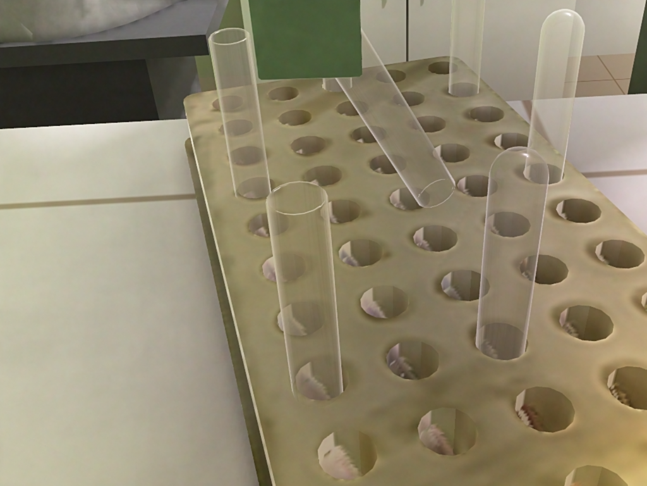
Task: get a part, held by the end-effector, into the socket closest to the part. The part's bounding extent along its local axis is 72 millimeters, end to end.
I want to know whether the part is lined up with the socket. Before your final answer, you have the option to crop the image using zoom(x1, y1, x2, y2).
zoom(300, 10, 580, 290)
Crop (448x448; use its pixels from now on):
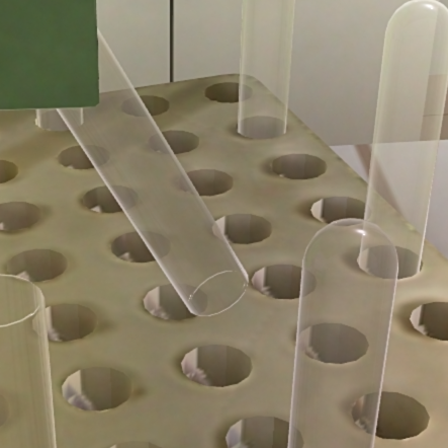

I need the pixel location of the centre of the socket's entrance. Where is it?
[216, 365]

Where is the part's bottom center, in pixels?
[218, 293]

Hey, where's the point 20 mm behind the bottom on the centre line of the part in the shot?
[162, 204]

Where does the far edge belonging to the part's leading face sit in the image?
[217, 272]

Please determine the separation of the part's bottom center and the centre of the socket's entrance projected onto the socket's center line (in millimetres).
14.6

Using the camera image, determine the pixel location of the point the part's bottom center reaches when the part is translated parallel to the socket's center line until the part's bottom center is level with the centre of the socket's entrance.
[216, 363]

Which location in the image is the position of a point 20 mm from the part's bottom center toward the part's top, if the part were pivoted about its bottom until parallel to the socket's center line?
[221, 186]

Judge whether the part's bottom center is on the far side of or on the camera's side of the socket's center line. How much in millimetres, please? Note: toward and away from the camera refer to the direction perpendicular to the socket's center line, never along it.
0.5 mm to the far side

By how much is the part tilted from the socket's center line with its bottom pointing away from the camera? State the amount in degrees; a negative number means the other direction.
+5.2

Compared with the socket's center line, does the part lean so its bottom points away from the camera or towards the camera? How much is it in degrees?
5.2° away
